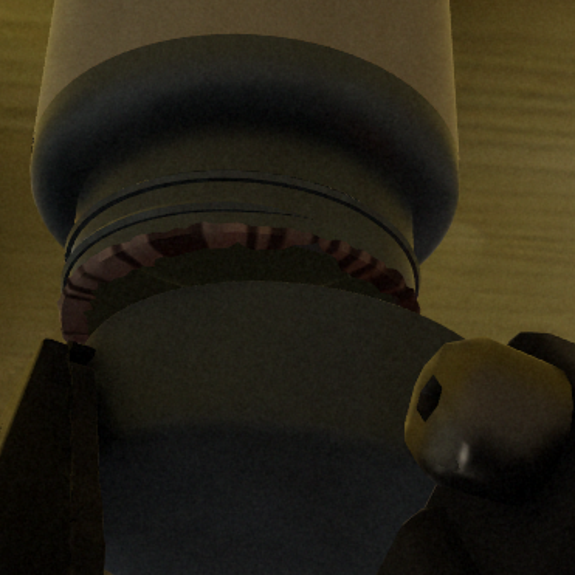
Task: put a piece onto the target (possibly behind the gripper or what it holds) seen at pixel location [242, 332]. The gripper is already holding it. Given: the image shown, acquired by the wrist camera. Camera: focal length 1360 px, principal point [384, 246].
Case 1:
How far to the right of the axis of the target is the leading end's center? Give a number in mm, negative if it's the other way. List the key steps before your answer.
Leading end at [299, 410], target at [242, 332]
Gap along the axis ≈ 6.0 mm
Pushed straight on, it lands at [300, 363]
Its miss has a component of 58.7 px right
Scale that way ≈ 8.82 px/mm
Offset = 58.7 / 8.82 = 6.7 mm
=> 6.7

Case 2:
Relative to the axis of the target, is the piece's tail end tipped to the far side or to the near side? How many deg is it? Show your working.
Leading end at [299, 410]
10 mm back along its center line: [287, 489]
If it were straight, that would be at [298, 492]
The difference has a component of 1.9 px to the near side
At about 3.72 px/mm, that's 1.9 / 3.72 = 0.5 mm
Its tail end leans asin(0.5 / 10) = 3° that way, so its leading end points to the far side
=> Near side, 3 degrees

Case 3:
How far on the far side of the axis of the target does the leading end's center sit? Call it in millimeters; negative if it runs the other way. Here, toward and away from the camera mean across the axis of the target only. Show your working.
Leading end at [299, 410], target at [242, 332]
Gap along the axis ≈ 6.0 mm
Pushed straight on, it lands at [300, 363]
Its miss has a component of 29.6 px to the far side
Scale that way ≈ 4.33 px/mm
Offset = 29.6 / 4.33 = 6.8 mm
=> 6.8

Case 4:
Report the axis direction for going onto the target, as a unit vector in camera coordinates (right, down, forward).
[-0.02, -0.83, 0.55]

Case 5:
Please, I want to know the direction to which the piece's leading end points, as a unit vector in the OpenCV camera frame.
[0.09, -0.79, 0.60]

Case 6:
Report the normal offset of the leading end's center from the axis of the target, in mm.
9.5 mm
